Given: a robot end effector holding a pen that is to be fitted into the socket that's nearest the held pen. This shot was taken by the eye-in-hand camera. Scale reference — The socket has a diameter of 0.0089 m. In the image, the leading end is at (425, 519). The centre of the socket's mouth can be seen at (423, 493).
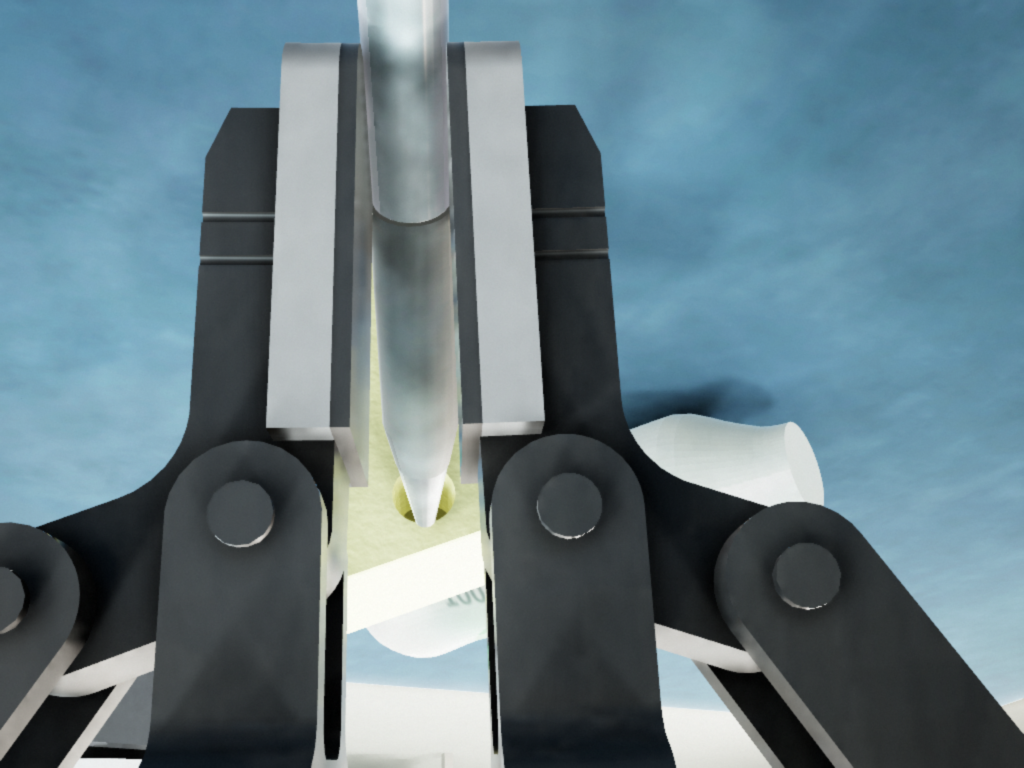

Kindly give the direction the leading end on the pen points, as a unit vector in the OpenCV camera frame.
[-0.03, 0.70, 0.72]
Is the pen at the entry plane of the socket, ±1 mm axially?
Yes
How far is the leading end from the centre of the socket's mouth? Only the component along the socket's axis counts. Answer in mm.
0.9 mm
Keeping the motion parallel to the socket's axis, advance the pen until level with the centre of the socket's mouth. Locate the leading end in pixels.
(425, 521)
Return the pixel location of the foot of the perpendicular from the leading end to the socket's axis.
(423, 491)
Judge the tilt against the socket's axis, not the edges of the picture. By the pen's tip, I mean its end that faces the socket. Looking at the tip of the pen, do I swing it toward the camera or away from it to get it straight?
Away
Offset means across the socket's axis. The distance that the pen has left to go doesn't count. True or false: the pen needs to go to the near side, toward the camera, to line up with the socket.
False
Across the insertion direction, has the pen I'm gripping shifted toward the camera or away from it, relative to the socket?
It has shifted toward the camera.
